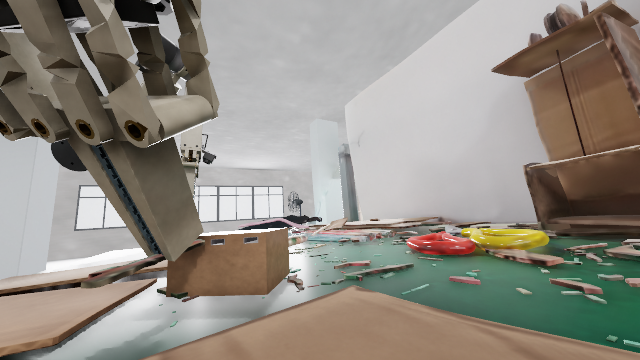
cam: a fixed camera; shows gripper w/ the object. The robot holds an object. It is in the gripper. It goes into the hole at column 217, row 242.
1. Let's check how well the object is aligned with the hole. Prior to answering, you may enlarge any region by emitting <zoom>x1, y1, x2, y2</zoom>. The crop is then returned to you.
<zoom>140, 190, 240, 290</zoom>
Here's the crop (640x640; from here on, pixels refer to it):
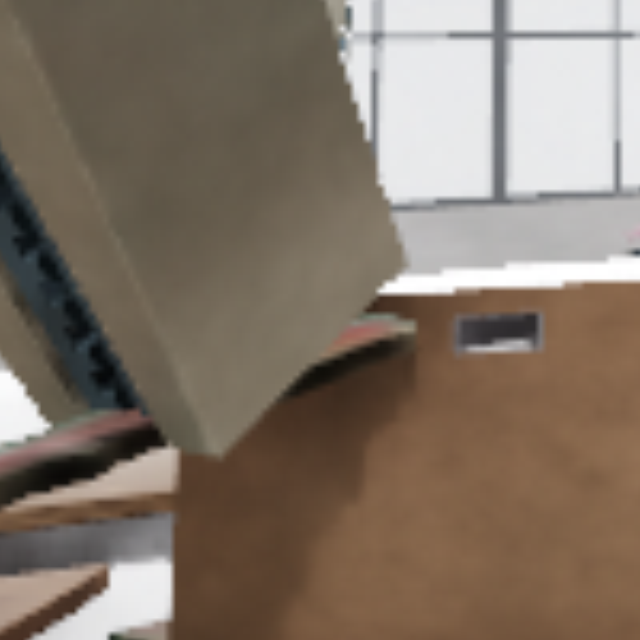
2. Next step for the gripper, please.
Swing the object's rear end 7° toward the top of the picture and 3° nearer to the camera, pivoting on its leading end. Twist it 10° anticlockwise, as seen from its rear end. Shift the object 2.1 mm toward the bottom of the picture and 8.5 mm nearer to the camera. Then guide it straight in.
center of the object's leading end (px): (401, 327)
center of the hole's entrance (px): (498, 333)
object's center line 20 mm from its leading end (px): (225, 392)
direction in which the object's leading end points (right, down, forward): [0.16, 0.02, 0.99]
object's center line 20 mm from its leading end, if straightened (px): (235, 355)
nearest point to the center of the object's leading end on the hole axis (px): (489, 334)
